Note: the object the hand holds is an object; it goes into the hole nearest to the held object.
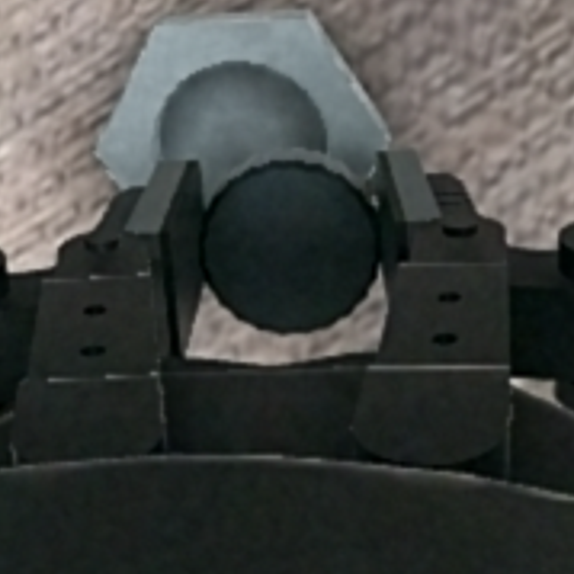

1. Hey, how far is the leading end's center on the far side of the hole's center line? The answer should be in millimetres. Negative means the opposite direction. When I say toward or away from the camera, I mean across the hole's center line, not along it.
8.9

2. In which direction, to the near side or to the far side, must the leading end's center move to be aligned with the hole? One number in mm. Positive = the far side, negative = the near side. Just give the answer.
-8.9

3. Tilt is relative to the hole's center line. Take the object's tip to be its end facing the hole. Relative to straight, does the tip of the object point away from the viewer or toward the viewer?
away

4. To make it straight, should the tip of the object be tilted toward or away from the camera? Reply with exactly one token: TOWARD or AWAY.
TOWARD

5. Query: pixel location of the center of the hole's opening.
(239, 148)

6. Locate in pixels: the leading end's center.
(292, 232)

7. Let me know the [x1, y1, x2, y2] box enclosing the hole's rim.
[151, 61, 328, 231]

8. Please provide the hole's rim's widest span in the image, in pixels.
178 px

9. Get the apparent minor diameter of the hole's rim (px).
169 px

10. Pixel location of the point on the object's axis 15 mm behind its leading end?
(289, 251)

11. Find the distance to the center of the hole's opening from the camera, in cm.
19.6 cm

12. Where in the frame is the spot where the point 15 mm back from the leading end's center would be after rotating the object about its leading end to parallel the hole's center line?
(288, 261)

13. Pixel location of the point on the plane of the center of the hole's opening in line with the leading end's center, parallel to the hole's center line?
(295, 205)
